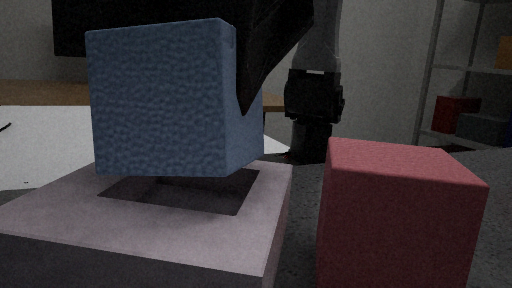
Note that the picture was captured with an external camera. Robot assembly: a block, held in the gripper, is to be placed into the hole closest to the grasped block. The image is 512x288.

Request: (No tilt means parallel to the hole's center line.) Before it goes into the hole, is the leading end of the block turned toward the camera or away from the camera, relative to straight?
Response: toward
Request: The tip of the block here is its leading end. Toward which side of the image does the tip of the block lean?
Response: Right
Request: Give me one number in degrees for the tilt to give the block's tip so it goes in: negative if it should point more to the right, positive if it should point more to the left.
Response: +5°
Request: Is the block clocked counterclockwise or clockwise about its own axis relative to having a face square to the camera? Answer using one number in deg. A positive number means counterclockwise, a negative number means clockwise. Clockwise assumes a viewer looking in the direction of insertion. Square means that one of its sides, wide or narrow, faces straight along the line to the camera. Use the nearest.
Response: -25
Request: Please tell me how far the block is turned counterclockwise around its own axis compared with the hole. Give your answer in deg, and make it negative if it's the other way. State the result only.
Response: -5
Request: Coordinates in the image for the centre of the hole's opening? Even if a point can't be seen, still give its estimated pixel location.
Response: [189, 181]
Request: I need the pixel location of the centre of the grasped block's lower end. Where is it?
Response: [189, 164]
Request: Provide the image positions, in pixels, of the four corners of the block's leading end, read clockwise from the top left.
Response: [94, 175], [165, 156], [265, 155], [227, 177]
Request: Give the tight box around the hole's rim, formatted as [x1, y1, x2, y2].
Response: [95, 157, 260, 216]
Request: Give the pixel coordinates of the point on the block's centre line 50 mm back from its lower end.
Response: [183, 50]
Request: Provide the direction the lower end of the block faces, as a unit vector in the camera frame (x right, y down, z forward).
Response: [0.04, 0.99, 0.10]
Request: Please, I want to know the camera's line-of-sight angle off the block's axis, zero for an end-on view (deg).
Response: 82 degrees
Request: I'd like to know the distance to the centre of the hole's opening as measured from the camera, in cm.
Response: 17.3 cm
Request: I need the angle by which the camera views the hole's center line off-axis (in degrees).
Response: 70 degrees
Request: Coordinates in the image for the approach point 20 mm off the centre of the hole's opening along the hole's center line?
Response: [190, 138]
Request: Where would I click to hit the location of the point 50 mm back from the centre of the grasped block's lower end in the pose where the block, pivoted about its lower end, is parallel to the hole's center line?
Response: [193, 49]
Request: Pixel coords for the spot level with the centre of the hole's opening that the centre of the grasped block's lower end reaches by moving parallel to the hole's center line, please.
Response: [189, 181]
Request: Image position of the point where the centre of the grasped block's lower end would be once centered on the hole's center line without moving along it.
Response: [189, 164]
